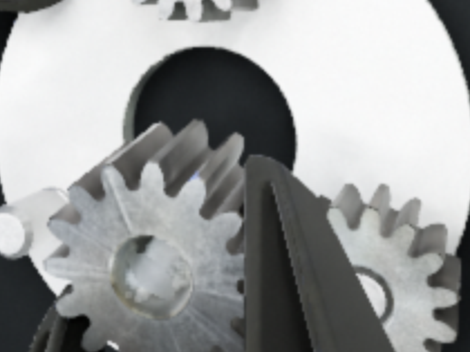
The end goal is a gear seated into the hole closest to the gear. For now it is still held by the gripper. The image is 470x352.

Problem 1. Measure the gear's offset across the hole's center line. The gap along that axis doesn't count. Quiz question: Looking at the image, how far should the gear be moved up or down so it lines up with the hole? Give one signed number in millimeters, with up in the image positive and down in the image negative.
+7.6 mm
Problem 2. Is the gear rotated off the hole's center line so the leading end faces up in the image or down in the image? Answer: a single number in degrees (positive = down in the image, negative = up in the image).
-8
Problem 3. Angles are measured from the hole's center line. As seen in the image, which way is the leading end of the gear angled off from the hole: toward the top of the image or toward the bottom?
top
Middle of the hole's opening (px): (205, 138)
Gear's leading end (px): (194, 218)
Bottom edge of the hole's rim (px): (205, 230)
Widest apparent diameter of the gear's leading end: 209 px
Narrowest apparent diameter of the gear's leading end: 180 px
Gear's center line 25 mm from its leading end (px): (152, 274)
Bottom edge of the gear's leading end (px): (198, 314)
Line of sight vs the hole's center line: 21°
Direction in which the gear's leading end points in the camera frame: [0.34, -0.15, 0.93]
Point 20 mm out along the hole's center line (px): (179, 151)
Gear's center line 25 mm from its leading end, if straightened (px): (147, 255)
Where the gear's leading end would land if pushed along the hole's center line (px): (257, 170)
